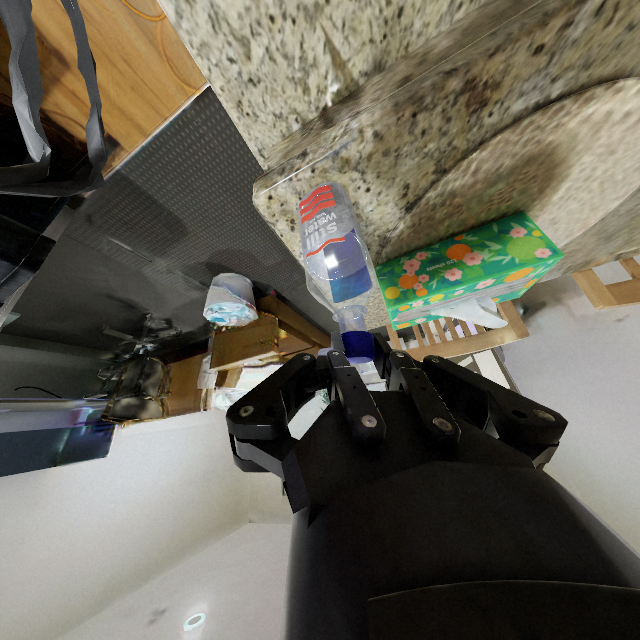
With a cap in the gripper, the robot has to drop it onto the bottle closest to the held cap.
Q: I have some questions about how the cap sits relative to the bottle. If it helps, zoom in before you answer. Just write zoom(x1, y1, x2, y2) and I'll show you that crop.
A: zoom(300, 320, 400, 420)
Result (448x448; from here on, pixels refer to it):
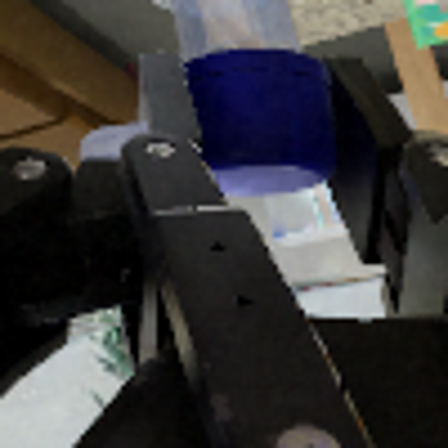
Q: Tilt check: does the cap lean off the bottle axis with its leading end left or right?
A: Right
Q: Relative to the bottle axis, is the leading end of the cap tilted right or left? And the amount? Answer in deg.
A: Right, 9 degrees
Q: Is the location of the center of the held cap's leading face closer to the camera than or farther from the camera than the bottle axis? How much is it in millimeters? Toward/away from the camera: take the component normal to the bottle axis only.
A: Can't tell exactly from this view: somewhere between 8.0 mm closer and 3.0 mm farther. A closer look or another angle would help.
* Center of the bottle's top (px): (243, 59)
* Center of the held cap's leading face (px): (249, 75)
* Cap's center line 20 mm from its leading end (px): (256, 179)
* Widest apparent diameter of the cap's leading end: 154 px
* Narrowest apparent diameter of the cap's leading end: 53 px
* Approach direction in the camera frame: [-0.14, -0.89, 0.44]
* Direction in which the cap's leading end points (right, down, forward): [0.02, -0.90, 0.43]
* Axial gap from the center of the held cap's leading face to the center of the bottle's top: 4.5 mm
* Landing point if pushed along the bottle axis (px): (244, 54)
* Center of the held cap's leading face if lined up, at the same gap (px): (248, 80)
